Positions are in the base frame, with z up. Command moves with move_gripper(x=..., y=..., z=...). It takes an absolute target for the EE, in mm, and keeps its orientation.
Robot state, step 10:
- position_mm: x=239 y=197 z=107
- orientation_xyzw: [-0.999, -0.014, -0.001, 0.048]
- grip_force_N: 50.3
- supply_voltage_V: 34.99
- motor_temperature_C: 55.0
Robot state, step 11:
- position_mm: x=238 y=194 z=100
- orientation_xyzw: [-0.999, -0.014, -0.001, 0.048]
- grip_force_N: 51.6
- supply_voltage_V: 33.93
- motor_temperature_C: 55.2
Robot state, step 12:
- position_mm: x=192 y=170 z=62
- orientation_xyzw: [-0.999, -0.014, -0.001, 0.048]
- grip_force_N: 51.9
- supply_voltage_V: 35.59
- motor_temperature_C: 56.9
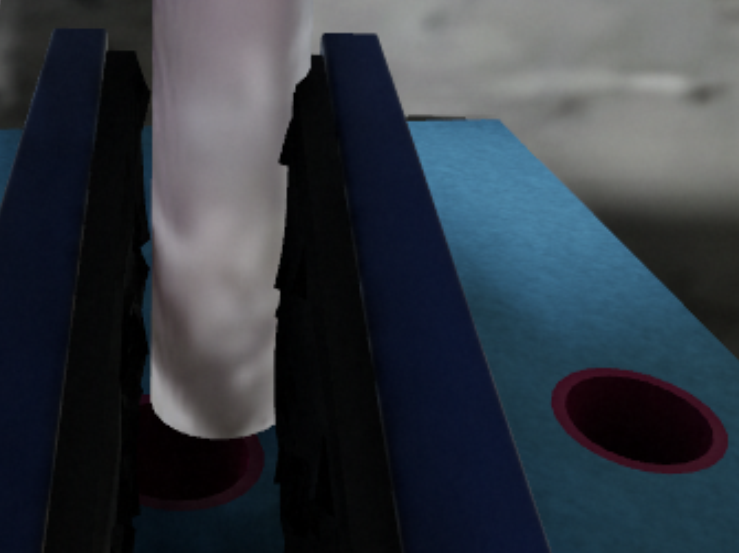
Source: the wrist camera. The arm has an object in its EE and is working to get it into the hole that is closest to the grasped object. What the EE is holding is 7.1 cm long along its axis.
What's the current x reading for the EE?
192 mm

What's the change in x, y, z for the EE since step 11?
x=-46 y=-24 z=-38
